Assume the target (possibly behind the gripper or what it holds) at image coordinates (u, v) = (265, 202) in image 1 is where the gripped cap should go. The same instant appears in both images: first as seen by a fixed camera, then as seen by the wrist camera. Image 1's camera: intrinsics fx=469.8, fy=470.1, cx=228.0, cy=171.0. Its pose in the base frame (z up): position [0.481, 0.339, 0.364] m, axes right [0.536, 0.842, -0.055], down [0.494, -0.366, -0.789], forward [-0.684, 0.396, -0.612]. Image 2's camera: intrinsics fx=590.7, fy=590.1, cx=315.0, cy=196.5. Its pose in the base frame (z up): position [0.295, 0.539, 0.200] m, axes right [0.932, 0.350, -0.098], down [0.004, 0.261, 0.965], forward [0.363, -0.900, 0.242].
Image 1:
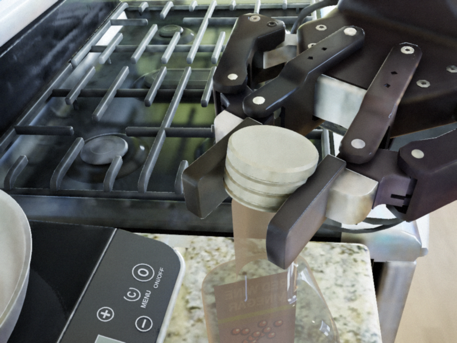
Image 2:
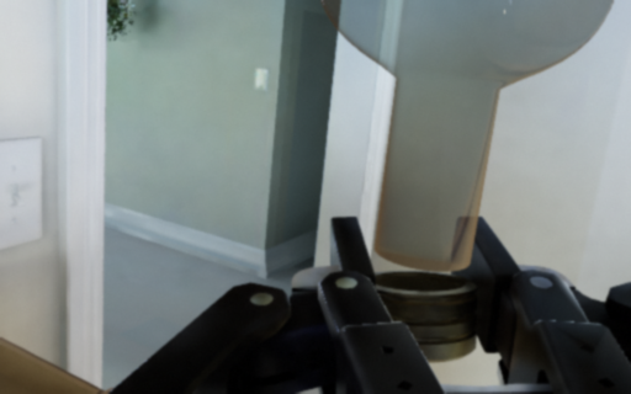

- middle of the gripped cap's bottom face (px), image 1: (265, 186)
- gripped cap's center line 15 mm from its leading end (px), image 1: (273, 149)
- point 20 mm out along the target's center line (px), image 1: (265, 158)
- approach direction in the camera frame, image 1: [0.06, 0.79, 0.61]
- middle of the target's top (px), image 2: (421, 253)
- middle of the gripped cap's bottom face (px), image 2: (417, 280)
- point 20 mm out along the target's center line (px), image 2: (411, 323)
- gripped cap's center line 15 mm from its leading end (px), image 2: (415, 336)
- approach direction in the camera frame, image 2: [0.10, -0.97, -0.24]
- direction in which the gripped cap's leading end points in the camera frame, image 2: [0.01, -1.00, -0.07]
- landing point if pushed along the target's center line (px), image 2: (421, 254)
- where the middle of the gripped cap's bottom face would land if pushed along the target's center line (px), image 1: (265, 201)

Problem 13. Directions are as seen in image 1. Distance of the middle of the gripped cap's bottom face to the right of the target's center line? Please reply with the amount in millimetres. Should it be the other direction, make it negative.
0.2

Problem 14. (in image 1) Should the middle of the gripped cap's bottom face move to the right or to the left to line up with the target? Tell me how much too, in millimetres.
left, 0.2 mm

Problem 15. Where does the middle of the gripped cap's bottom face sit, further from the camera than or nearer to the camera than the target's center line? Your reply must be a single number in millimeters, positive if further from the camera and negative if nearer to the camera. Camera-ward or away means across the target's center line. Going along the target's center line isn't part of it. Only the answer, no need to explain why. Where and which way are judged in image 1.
0.7

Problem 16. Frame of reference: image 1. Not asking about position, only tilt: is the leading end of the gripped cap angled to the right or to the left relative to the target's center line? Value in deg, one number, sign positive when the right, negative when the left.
-10

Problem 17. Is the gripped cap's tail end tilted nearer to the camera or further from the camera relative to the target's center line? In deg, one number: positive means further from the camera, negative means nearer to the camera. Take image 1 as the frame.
6

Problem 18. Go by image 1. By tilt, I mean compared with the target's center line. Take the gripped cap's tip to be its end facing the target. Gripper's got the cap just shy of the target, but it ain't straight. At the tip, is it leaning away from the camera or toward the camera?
Toward
